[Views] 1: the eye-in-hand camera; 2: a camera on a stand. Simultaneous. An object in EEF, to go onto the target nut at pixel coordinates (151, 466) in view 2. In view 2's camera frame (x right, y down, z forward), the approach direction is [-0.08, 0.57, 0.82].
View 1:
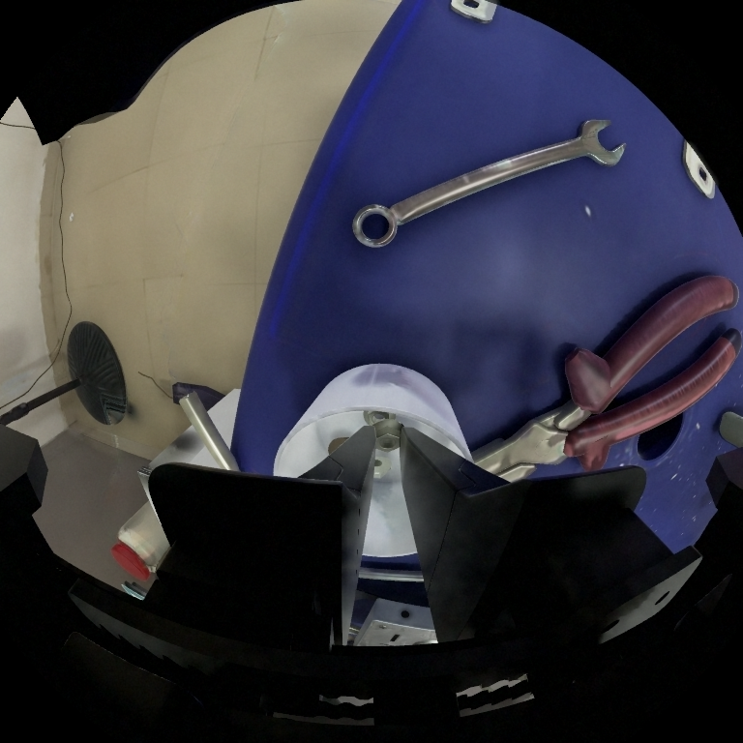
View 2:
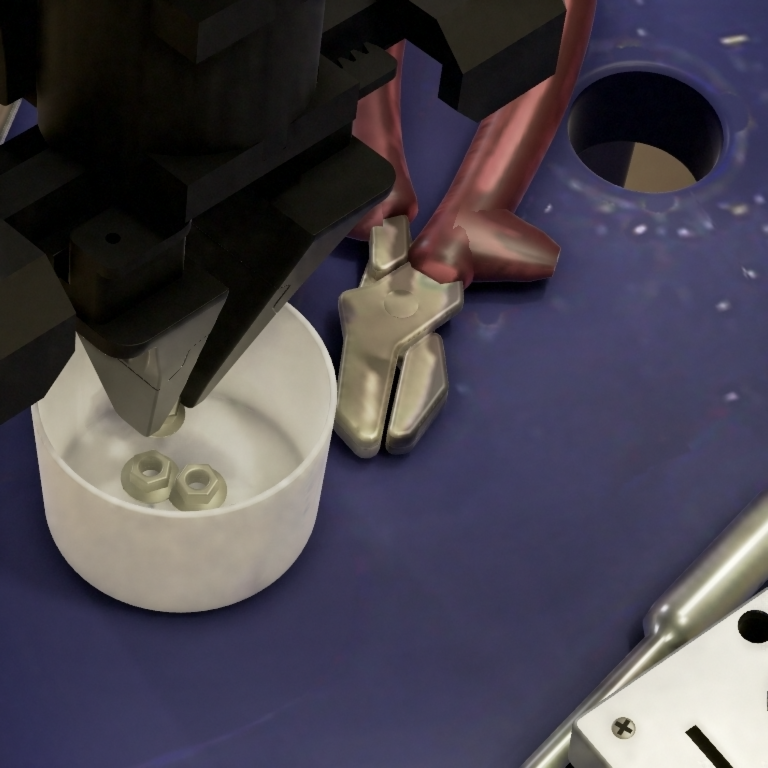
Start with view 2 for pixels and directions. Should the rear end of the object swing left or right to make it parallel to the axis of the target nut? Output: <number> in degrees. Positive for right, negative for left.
-13
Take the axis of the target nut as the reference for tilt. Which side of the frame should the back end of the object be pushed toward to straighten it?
Left
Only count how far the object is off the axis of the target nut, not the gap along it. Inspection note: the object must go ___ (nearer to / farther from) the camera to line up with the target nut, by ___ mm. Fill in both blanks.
Nearer to, 5 mm
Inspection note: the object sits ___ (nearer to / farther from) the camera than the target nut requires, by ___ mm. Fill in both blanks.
Farther from, 5 mm
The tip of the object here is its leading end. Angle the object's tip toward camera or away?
toward
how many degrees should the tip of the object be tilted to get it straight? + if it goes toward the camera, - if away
+5°
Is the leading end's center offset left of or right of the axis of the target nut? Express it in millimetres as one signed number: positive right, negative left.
1
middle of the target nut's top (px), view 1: (378,420)
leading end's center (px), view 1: (387,432)
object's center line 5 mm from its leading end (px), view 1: (387,442)
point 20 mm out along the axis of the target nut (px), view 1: (374,447)
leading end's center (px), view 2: (154,411)
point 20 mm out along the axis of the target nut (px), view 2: (152,417)
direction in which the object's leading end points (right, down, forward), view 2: [-0.31, 0.49, 0.82]
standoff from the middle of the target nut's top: 15 mm
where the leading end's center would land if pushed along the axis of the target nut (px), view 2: (153,447)
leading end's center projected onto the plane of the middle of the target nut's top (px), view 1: (389,413)
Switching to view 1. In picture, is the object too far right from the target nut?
Yes
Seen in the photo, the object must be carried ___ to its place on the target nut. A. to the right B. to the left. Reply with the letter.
B
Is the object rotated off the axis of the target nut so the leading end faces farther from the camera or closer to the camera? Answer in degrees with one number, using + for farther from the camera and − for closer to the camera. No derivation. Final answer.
-12
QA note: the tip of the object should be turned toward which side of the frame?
Right
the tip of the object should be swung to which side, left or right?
right
